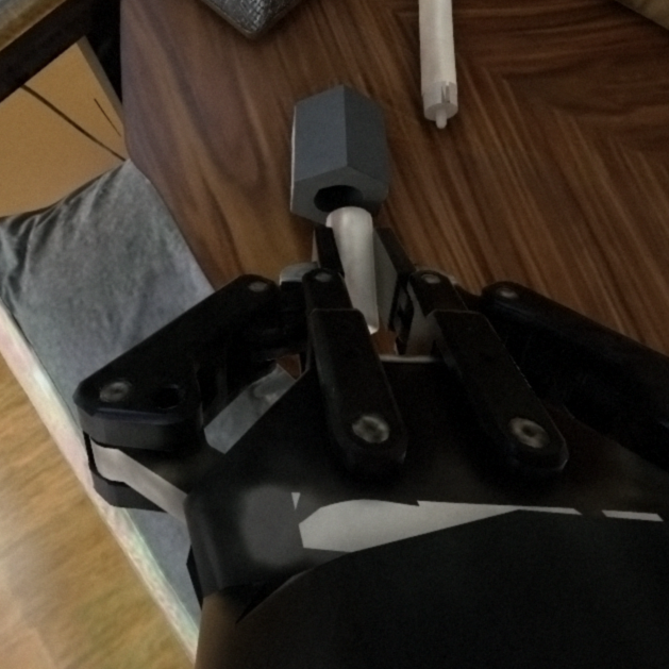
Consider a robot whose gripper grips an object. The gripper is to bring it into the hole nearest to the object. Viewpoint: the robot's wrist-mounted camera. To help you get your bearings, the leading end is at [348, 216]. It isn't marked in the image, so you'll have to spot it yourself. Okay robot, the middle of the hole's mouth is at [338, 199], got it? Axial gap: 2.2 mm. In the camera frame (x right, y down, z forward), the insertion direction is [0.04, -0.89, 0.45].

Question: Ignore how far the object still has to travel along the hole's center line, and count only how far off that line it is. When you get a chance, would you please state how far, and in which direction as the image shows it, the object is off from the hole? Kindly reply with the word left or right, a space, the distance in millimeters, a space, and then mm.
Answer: right 3.5 mm
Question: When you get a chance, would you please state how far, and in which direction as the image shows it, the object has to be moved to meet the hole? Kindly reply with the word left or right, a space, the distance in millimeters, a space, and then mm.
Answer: left 3.5 mm
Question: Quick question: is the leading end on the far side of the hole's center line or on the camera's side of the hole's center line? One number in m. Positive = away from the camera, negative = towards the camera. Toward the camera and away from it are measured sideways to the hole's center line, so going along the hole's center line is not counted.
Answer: +0.0085
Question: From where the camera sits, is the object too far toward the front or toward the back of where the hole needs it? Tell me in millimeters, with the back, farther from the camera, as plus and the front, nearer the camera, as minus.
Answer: +8.5 mm
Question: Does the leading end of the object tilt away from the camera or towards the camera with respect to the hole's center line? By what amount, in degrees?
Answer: 4 degrees towards
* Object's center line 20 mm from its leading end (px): [350, 263]
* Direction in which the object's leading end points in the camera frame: [0.02, -0.92, 0.39]
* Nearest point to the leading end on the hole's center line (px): [338, 204]
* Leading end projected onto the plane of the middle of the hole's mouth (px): [347, 211]
